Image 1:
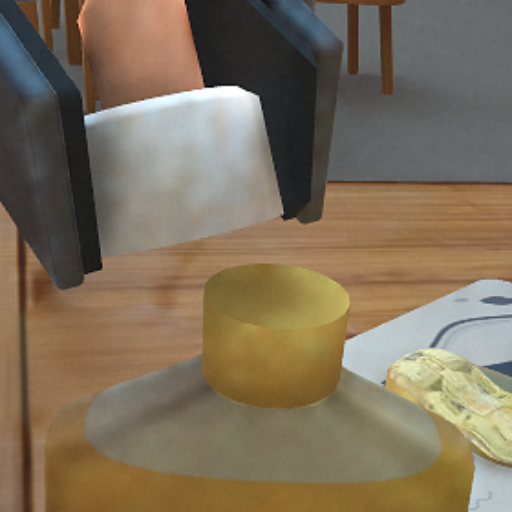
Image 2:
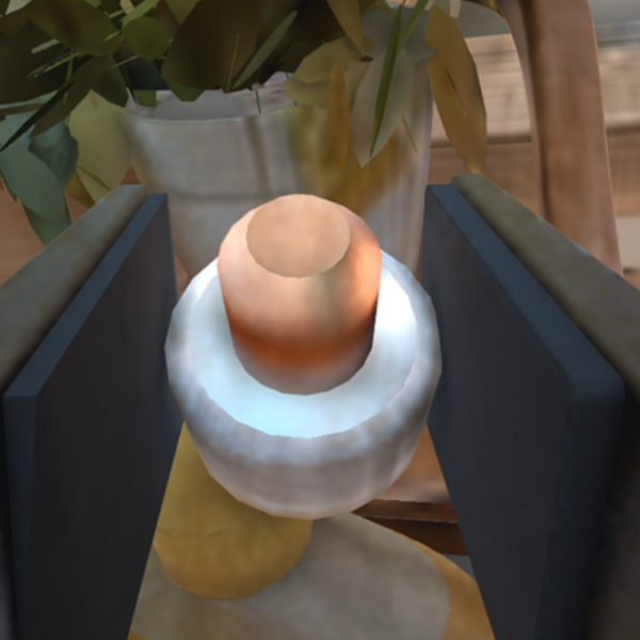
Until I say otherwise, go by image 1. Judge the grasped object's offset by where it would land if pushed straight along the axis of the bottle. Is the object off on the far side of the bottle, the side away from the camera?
No
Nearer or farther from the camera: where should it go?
farther
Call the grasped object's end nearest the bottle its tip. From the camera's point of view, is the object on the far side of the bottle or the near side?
The near side
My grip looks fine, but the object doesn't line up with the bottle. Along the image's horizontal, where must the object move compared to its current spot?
To the right of it.
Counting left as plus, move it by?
-15 mm
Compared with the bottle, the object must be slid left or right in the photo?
Right
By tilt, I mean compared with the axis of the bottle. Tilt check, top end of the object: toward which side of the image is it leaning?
Left
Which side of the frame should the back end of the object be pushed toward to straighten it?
Right
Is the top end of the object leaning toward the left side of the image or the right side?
Left side
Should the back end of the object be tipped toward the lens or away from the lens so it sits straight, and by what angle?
Toward the lens, 17°
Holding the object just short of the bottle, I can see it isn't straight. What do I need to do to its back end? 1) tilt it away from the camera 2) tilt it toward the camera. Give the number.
2
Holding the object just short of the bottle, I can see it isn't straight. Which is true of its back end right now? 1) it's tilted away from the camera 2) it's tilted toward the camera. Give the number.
1
